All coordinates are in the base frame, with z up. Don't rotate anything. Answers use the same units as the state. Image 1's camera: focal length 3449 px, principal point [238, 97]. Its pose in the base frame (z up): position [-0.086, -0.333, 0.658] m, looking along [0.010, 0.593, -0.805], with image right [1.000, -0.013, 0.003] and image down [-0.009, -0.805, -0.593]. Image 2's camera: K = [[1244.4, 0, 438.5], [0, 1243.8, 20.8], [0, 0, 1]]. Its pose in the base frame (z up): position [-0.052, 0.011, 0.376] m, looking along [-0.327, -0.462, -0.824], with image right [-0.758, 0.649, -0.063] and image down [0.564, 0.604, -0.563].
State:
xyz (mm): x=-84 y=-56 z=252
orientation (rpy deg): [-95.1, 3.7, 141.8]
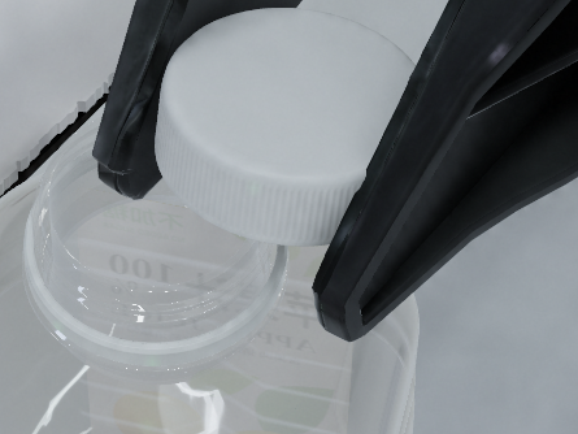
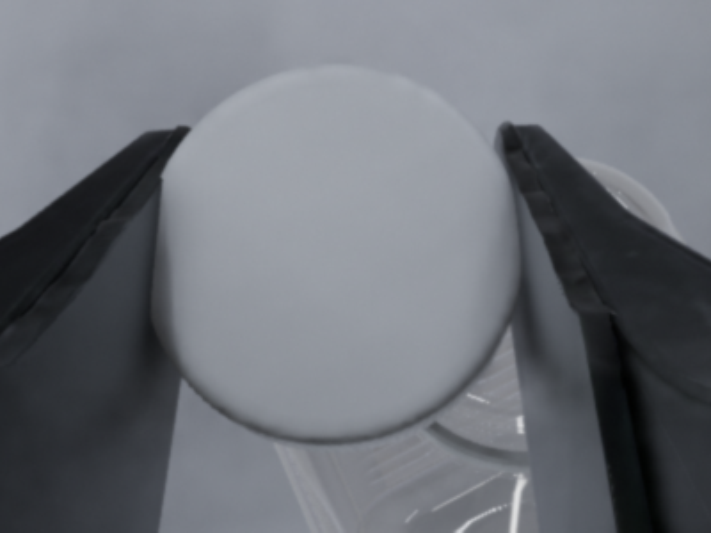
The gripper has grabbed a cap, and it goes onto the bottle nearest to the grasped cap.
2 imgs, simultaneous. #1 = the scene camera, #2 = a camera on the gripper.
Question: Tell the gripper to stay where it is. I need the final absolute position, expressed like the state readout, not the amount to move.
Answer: x=-84 y=-56 z=252
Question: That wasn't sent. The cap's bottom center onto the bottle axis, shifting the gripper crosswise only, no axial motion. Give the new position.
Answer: x=-104 y=-49 z=252
